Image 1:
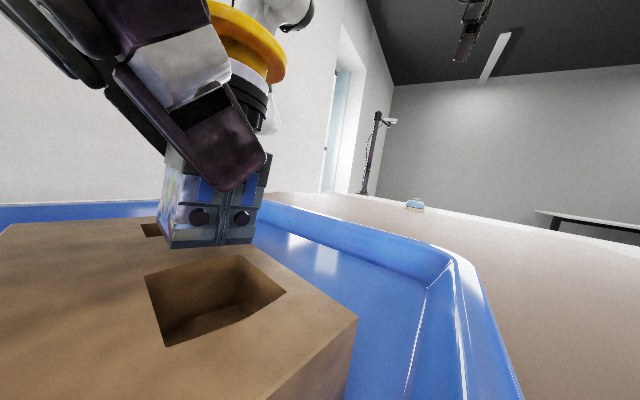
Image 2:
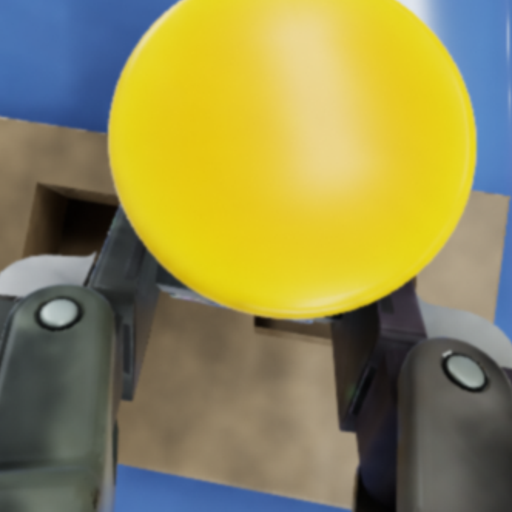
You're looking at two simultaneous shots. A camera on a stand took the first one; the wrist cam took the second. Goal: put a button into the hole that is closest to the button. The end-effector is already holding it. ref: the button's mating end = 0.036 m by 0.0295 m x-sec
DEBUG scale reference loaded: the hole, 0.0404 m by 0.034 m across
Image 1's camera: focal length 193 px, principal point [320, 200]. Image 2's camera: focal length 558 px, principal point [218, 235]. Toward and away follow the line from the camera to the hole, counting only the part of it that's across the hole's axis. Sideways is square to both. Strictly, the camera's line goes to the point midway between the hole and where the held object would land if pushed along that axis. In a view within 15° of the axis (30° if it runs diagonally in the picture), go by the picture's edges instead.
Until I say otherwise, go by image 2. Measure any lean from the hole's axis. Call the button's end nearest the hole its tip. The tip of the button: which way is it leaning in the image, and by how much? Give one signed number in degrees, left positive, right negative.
3°

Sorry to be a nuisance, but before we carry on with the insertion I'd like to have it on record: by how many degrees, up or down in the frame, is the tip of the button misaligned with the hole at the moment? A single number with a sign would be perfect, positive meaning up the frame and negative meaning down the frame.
-6°

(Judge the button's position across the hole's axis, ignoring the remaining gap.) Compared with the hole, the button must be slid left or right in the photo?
Right

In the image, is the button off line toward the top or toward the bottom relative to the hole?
Toward the top

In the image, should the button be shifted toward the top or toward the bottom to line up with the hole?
Toward the bottom

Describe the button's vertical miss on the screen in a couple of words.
Too far up

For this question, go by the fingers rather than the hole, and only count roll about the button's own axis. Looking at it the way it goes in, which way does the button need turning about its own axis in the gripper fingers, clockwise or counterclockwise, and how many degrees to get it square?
3° counterclockwise

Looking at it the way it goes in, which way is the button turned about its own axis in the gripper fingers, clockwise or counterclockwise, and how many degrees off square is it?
3° clockwise

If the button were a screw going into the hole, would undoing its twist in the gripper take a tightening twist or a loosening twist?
It would take a loosening twist of 3 degrees.
